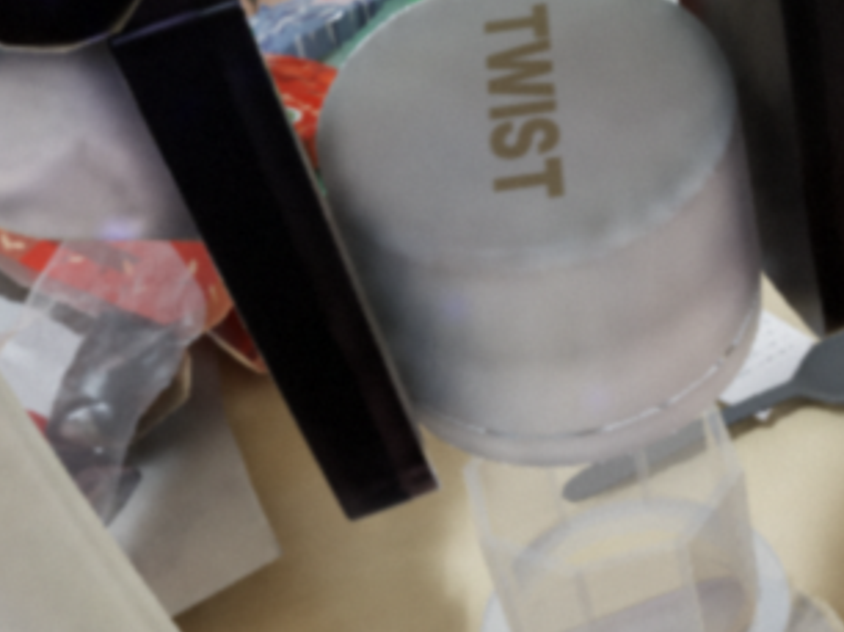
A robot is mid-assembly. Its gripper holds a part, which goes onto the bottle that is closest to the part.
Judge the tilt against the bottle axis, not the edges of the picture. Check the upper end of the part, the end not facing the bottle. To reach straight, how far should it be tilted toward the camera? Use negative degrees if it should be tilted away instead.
-13°
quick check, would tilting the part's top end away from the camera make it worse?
no
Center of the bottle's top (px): x=600, y=469
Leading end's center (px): x=569, y=307
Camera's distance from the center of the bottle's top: 12.5 cm
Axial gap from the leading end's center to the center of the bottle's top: 18.2 mm
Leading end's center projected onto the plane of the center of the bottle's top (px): x=607, y=466
